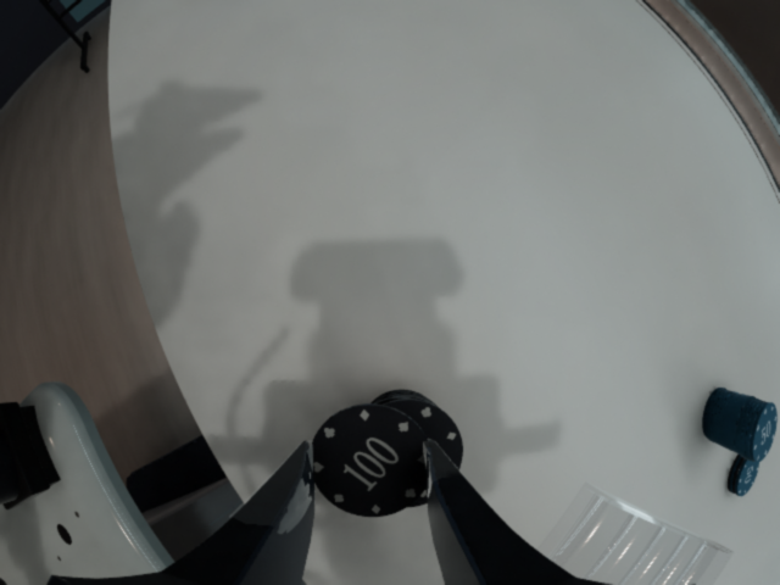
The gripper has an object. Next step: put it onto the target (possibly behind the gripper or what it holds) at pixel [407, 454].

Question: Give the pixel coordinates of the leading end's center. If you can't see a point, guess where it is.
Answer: (370, 461)
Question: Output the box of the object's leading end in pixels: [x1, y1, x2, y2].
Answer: [311, 403, 431, 512]
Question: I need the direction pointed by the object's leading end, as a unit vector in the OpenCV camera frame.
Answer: [-0.01, 0.15, 0.99]
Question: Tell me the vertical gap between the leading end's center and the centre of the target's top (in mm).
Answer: 7.3
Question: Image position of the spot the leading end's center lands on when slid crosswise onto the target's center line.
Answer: (409, 461)
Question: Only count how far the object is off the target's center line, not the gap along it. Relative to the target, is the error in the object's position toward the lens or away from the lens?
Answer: Toward the lens
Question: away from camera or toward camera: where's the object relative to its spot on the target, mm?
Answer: toward camera, 0.8 mm
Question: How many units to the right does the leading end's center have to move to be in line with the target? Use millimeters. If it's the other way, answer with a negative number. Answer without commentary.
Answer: 12.0
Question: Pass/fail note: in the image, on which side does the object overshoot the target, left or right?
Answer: Left
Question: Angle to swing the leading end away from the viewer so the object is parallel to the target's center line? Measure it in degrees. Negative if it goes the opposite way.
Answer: -1
